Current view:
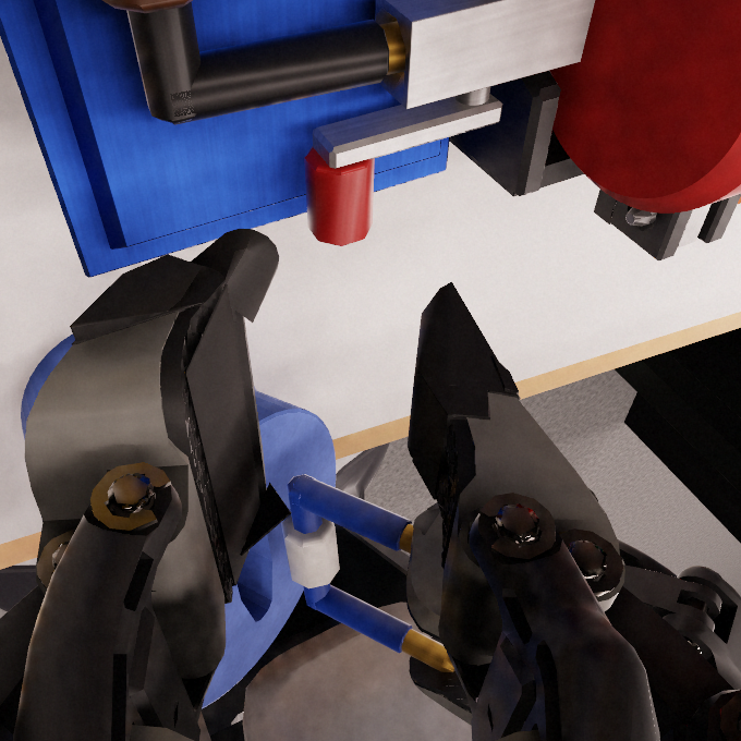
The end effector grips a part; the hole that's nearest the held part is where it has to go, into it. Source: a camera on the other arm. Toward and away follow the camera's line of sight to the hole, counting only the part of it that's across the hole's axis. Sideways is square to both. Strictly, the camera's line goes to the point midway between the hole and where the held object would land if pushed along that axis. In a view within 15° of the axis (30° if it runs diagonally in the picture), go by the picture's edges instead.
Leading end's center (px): (290, 536)
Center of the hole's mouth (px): (252, 561)
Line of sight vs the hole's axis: 64 degrees
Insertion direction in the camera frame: [-0.83, -0.30, 0.47]
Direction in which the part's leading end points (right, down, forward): [-0.83, -0.29, 0.47]
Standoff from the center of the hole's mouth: 10.5 mm
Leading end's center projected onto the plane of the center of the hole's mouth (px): (267, 525)
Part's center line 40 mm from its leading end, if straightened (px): (386, 583)
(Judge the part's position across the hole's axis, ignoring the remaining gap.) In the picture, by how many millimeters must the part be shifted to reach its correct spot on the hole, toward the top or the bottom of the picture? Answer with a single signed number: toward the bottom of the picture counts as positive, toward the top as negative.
+14.0 mm
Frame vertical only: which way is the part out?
Toward the top
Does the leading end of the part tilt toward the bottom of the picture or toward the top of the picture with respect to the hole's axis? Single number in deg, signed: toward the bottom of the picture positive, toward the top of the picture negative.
0
